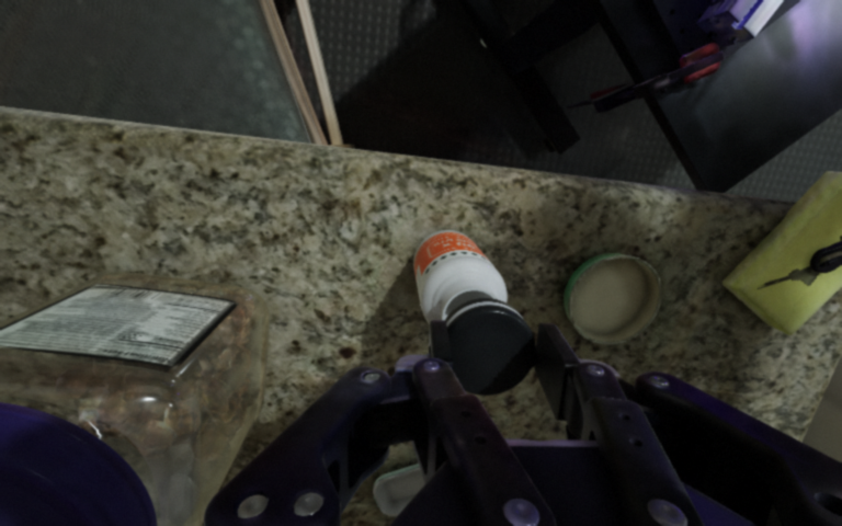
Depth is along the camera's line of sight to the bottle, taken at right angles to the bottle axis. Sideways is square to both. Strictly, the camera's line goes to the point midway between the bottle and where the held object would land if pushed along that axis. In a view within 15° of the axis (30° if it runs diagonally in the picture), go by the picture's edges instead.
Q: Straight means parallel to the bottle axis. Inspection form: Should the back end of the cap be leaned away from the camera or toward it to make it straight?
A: The back end should be leaned 4° away from the camera.
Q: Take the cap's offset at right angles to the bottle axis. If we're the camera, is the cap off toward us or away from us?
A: toward us
